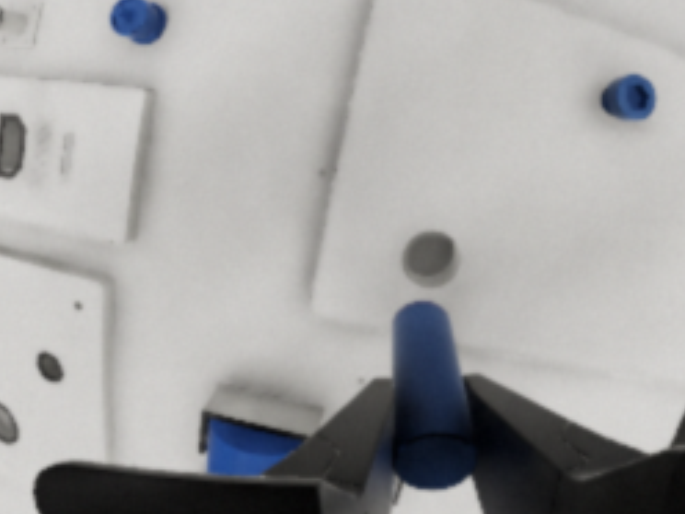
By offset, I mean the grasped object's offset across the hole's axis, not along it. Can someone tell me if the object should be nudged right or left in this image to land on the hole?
It should be nudged right.

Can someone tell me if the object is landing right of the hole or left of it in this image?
It's landing left of it.

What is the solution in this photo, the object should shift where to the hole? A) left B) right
B

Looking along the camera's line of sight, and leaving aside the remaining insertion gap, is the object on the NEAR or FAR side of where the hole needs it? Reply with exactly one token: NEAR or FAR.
FAR

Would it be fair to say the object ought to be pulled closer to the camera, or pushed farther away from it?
pulled

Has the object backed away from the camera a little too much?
Yes

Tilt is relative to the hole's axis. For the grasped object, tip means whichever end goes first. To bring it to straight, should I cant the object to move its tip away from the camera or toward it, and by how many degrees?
Tip away from the camera, 10.2°

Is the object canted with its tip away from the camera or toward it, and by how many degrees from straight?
Tip toward the camera, 10.2°

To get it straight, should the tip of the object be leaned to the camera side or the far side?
Lean it 10.2° to the far side.

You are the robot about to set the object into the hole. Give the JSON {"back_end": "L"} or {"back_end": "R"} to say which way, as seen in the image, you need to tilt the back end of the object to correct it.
{"back_end": "R"}

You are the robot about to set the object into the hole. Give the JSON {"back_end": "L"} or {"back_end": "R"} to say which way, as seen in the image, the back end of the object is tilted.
{"back_end": "L"}

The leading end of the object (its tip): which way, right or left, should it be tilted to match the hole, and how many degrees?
Left, 4.1°
